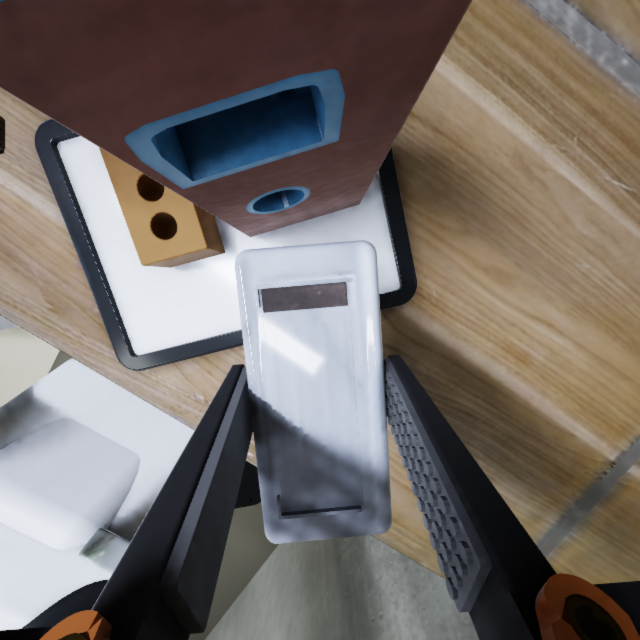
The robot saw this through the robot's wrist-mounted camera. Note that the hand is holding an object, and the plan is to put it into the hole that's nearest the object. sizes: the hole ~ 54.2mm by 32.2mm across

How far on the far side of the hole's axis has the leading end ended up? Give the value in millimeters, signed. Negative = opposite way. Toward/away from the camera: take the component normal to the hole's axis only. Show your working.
Leading end at (305, 247), hole at (246, 139)
Gap along the axis ≈ 37.5 mm
Pushed straight in, it lands at (275, 144)
Its miss has a component of 12.4 px further from the camera
Scale that way ≈ 1.62 px/mm
Offset = 12.4 / 1.62 = 7.7 mm
Answer: +7.7
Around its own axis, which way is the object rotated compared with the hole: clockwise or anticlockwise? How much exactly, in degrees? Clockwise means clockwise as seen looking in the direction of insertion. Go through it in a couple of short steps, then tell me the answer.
Across its leading end, its midline runs from (239, 252) to (370, 241)
Matched to the hole, that would run from (240, 253) to (370, 241)
So it's rolled about 1° clockwise
Answer: 1° clockwise
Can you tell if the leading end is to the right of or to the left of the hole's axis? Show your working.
Leading end at (305, 247), hole at (246, 139)
Gap along the axis ≈ 37.5 mm
Pushed straight in, it lands at (275, 144)
Its miss has a component of 26.6 px to the right
Scale that way ≈ 2.88 px/mm
Offset = 26.6 / 2.88 = 9.2 mm
Answer: right
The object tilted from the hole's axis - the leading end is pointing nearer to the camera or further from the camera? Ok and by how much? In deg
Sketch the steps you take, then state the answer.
If it were straight, the object would be seen about 83° from end-on
It's seen about 79° from end-on
Its back end leans 83 - 79 = 4° nearer to the camera, so its leading end points further from the camera
Answer: 4° further
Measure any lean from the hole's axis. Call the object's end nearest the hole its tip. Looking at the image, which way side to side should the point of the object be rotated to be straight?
Left
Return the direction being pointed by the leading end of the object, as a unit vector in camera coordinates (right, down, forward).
[-0.09, -0.99, -0.10]
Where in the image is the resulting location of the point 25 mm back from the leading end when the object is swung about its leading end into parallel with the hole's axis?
(322, 309)
